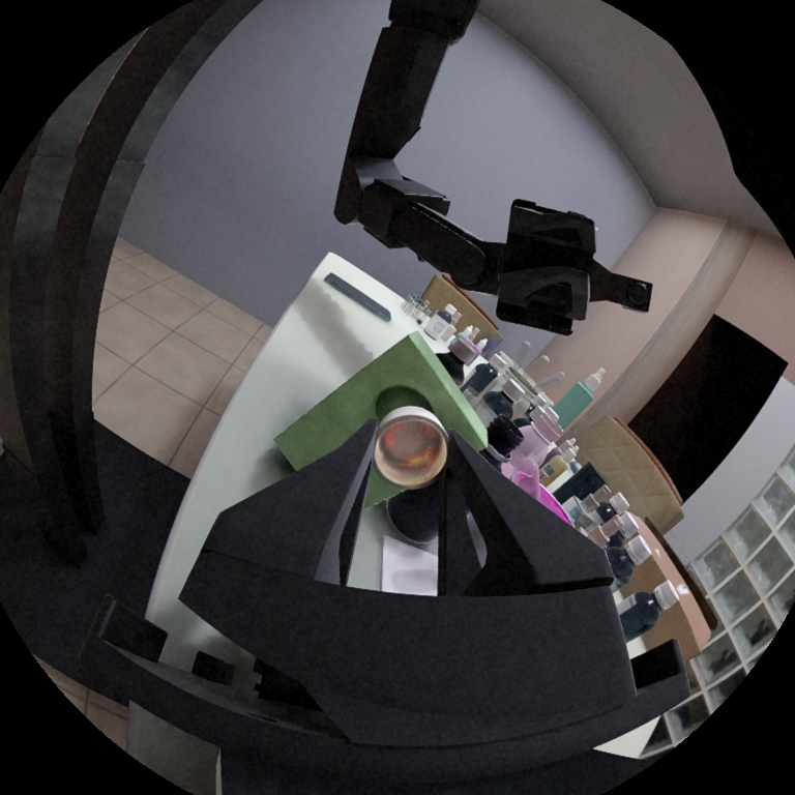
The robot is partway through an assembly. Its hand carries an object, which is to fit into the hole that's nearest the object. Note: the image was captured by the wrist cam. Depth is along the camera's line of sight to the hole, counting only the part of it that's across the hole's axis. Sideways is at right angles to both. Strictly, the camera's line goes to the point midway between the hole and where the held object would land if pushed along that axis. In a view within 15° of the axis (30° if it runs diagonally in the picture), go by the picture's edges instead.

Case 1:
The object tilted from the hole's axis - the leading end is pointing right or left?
left
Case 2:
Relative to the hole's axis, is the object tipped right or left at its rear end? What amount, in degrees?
10.0° right
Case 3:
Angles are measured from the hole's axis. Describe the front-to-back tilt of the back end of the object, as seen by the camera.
Leaning toward the camera
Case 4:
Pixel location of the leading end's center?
[409, 438]
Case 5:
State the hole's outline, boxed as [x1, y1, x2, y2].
[369, 385, 434, 448]
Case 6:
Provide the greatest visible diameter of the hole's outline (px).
67
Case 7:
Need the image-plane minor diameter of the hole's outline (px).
61
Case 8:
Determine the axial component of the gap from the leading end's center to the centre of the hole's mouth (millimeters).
17
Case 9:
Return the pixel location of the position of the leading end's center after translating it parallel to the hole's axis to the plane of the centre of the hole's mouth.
[418, 423]
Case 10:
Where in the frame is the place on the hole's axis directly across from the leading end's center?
[390, 432]
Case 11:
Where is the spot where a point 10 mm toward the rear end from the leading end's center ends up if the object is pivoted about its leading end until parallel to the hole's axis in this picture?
[404, 449]
